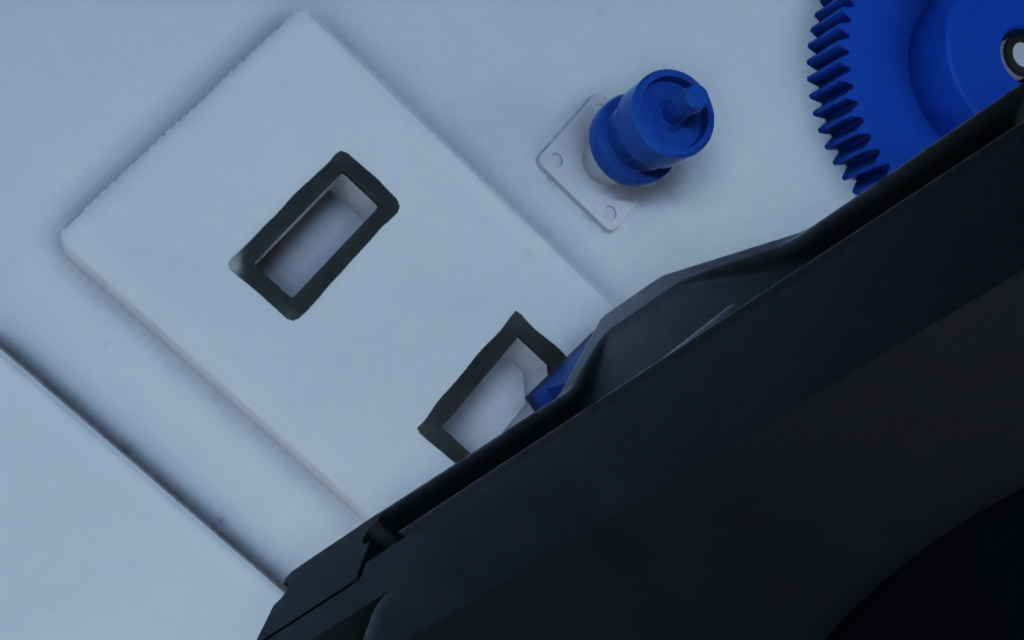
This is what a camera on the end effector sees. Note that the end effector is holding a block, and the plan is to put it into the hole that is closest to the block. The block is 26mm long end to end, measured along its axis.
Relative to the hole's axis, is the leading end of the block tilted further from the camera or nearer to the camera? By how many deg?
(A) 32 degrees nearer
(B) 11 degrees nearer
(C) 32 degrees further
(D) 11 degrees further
B
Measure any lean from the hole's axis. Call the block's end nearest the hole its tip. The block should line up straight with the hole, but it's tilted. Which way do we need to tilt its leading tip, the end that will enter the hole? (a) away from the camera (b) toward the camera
a
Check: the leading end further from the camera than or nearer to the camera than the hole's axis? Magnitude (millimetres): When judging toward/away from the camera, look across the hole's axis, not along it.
Further, 10 mm
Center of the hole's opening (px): (504, 403)
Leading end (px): (575, 384)
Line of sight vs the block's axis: 35 degrees
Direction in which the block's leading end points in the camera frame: [-0.52, 0.16, 0.84]
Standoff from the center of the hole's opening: 4 mm
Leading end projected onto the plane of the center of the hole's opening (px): (564, 387)
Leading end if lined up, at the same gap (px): (514, 401)
